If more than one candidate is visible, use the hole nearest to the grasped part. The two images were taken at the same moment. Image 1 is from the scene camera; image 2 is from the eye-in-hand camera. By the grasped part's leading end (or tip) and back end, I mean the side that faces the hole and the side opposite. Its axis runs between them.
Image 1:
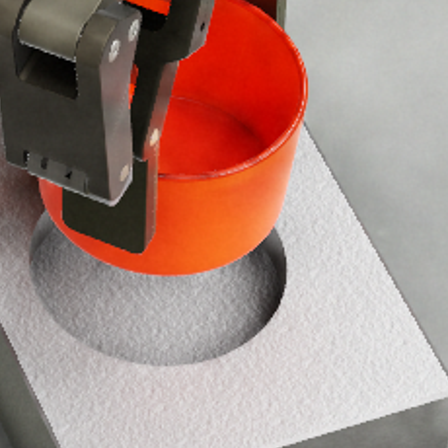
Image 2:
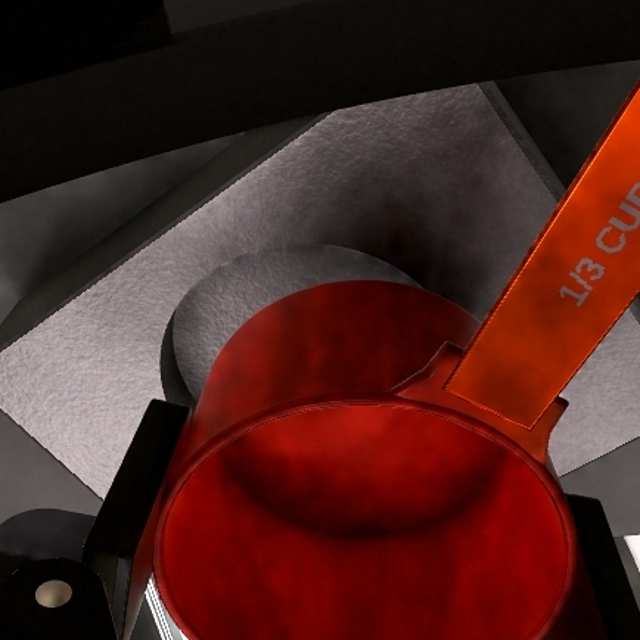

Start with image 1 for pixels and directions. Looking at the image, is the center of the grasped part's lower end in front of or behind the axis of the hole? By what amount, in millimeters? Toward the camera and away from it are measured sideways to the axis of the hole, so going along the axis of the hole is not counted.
12 mm behind
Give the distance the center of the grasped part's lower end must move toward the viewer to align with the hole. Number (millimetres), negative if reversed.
12
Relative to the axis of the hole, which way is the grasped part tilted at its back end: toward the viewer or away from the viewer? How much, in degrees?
1° away
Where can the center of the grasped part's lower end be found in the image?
[161, 186]
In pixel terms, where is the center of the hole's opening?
[158, 262]
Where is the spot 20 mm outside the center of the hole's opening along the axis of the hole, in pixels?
[164, 211]
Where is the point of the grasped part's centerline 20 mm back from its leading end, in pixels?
[167, 131]
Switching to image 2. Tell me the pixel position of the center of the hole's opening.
[311, 380]
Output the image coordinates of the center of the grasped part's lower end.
[362, 413]
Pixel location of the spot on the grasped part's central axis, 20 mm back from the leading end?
[362, 484]
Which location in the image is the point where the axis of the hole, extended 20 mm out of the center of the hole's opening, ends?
[303, 440]
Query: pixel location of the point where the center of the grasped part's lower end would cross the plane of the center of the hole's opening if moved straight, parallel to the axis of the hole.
[364, 368]
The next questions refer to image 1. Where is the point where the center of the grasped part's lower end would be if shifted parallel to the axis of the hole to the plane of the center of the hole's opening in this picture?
[156, 226]
